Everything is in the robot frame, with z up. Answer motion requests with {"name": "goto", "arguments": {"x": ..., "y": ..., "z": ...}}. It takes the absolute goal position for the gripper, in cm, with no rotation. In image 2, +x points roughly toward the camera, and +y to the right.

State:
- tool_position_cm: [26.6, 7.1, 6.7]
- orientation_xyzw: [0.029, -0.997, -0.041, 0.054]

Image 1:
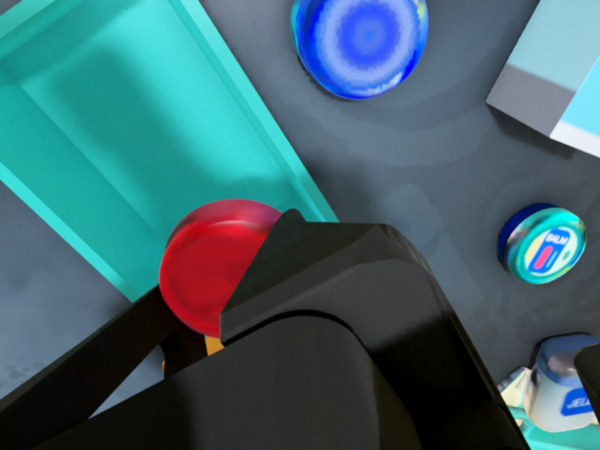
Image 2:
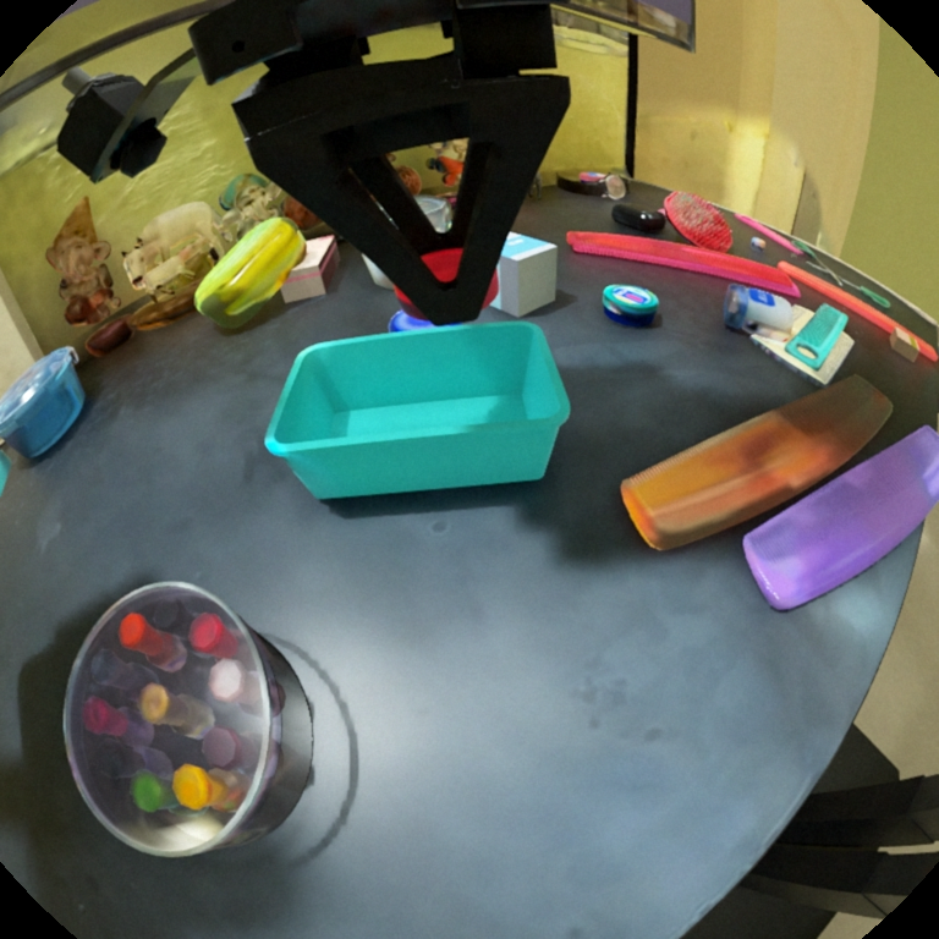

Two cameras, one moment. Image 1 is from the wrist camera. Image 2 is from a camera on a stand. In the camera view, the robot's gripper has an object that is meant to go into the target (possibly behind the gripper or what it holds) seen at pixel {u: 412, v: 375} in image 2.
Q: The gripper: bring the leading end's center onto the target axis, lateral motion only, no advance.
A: {"name": "goto", "arguments": {"x": 27.4, "y": 5.5, "z": 6.7}}
